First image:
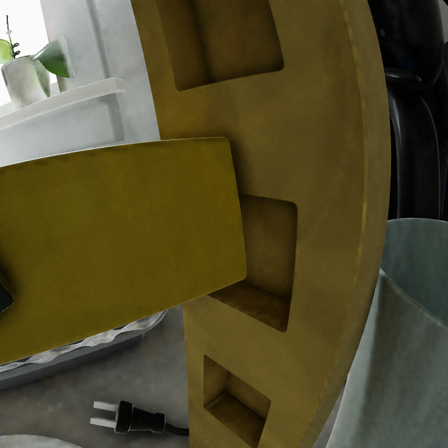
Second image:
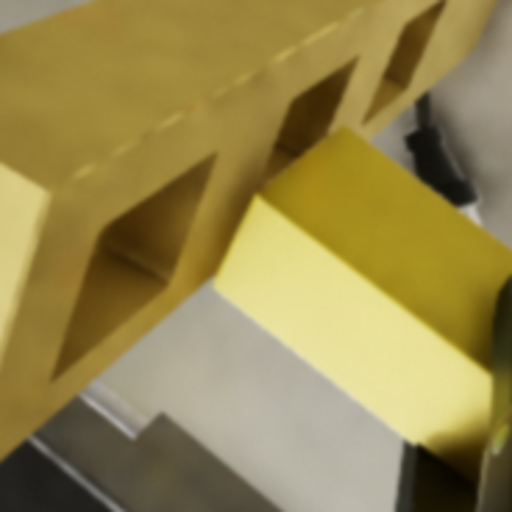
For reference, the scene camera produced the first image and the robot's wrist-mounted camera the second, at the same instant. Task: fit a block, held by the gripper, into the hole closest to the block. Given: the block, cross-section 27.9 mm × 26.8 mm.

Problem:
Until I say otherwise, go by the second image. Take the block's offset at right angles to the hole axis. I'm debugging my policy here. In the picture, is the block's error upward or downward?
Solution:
Downward

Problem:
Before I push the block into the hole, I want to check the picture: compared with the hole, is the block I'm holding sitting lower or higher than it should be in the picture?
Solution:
lower

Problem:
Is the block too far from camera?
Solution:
No

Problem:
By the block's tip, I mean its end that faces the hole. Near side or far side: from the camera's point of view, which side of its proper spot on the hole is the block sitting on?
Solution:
Near side

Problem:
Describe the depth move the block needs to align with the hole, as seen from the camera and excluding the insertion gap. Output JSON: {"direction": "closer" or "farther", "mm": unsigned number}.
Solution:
{"direction": "farther", "mm": 4.6}

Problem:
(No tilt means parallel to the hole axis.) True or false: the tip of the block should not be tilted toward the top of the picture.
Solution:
True
